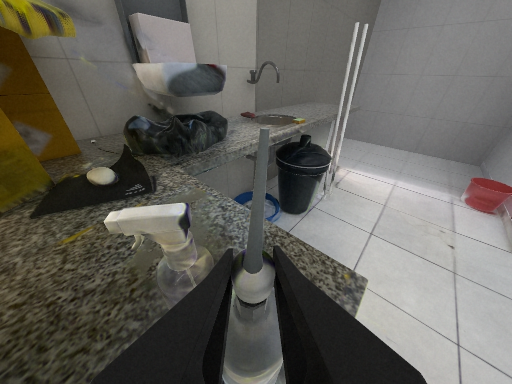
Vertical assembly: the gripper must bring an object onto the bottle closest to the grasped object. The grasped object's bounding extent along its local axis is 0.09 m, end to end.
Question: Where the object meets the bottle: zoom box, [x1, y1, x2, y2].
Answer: [180, 160, 350, 330]
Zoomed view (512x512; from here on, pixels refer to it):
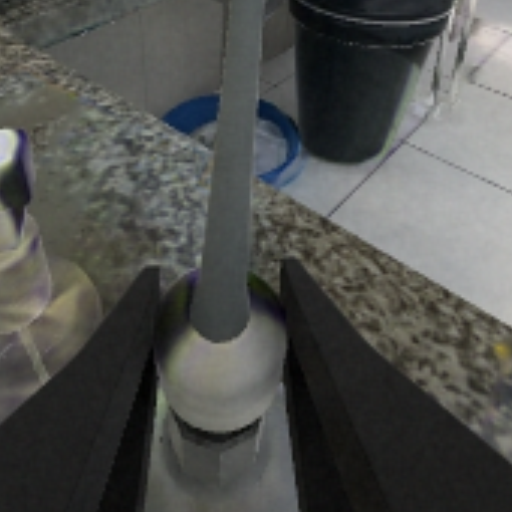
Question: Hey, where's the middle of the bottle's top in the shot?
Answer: (217, 398)
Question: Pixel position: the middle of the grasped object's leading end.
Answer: (220, 363)
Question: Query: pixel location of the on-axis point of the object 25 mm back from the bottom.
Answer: (220, 307)
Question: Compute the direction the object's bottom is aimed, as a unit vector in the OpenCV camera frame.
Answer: [-0.01, 0.72, 0.69]
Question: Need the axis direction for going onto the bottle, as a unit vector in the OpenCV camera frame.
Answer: [-0.03, 0.83, 0.55]
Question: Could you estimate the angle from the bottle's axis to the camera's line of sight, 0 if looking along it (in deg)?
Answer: 27
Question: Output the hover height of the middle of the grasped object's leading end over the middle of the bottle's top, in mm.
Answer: 4.0
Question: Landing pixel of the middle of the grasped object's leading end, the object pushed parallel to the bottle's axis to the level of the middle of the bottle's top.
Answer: (219, 373)
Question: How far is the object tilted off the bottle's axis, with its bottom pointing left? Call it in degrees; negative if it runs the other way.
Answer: -1
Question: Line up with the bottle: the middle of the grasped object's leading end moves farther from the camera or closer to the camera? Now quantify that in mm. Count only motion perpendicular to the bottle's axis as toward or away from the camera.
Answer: 5.0 mm closer
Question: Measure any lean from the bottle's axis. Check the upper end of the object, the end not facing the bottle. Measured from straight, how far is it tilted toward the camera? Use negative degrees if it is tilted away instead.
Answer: 10°
